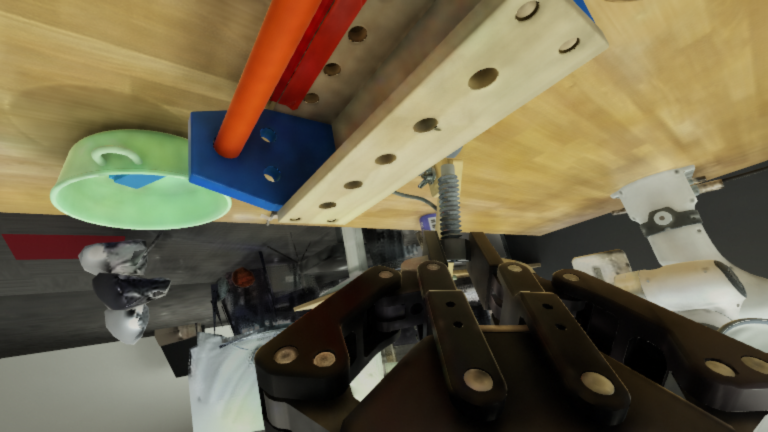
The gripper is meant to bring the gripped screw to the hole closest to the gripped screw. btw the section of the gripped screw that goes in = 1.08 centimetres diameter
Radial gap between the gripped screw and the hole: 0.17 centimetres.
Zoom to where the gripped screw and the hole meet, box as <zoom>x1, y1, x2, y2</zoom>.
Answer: <zoom>340, 70, 510, 240</zoom>
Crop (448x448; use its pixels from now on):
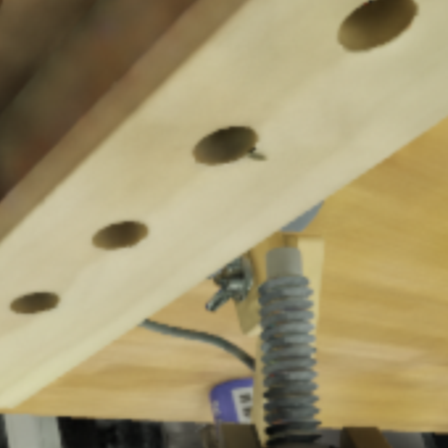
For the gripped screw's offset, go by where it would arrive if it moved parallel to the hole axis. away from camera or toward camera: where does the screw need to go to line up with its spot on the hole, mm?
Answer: away from camera, 1.8 mm
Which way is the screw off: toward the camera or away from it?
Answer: Toward the camera, 1.8 mm.
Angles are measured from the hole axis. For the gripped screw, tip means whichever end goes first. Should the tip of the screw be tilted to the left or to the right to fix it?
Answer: The tip should be tilted to the left.
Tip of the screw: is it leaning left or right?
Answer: Right.
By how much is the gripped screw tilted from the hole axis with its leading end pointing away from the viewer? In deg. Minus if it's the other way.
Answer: -2
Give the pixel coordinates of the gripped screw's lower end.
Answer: [283, 252]
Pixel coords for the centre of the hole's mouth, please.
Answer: [225, 147]
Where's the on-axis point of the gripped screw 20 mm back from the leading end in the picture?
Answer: [288, 346]
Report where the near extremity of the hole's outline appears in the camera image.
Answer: [220, 129]
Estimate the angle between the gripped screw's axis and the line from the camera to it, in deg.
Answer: 69 degrees
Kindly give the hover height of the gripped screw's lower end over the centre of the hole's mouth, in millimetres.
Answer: 28.5 mm
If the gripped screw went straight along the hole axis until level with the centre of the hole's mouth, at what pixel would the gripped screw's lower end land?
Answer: [249, 134]
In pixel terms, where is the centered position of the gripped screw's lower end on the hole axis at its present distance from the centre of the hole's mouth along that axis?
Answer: [257, 263]
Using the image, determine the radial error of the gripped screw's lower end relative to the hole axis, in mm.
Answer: 5.9 mm
